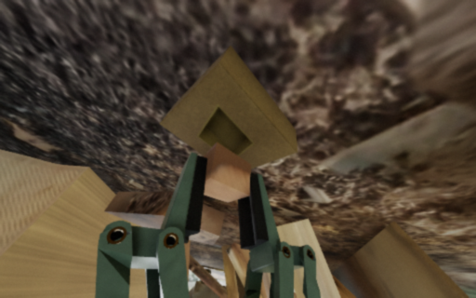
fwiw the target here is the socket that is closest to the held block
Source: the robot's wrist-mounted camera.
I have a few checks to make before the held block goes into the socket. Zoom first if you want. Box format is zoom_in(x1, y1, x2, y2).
zoom_in(150, 40, 320, 210)
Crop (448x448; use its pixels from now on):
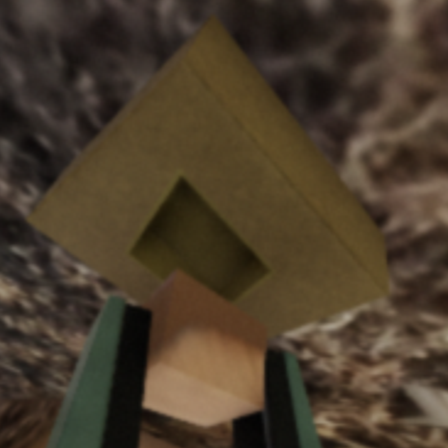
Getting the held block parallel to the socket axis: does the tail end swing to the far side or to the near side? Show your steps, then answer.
Leading end at (199, 320)
20 mm back along its center line: (190, 381)
If it were straight, that would be at (183, 375)
The difference has a component of 4.6 px to the far side
At about 1.65 px/mm, that's 4.6 / 1.65 = 2.8 mm
Its tail end leans asin(2.8 / 20) = 8° that way, so its leading end points to the near side
Answer: near side
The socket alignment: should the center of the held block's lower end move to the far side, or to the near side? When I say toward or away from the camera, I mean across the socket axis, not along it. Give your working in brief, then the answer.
Leading end at (199, 320), socket at (199, 259)
Gap along the axis ≈ 16.0 mm
Pushed straight in, it lands at (209, 283)
Its miss has a component of 20.3 px to the far side
Scale that way ≈ 2.01 px/mm
Offset = 20.3 / 2.01 = 10.1 mm
Answer: near side
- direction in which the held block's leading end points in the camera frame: [0.09, -0.84, 0.53]
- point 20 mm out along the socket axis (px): (183, 306)
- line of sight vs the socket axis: 47 degrees
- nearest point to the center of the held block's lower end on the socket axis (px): (187, 296)
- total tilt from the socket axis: 11 degrees
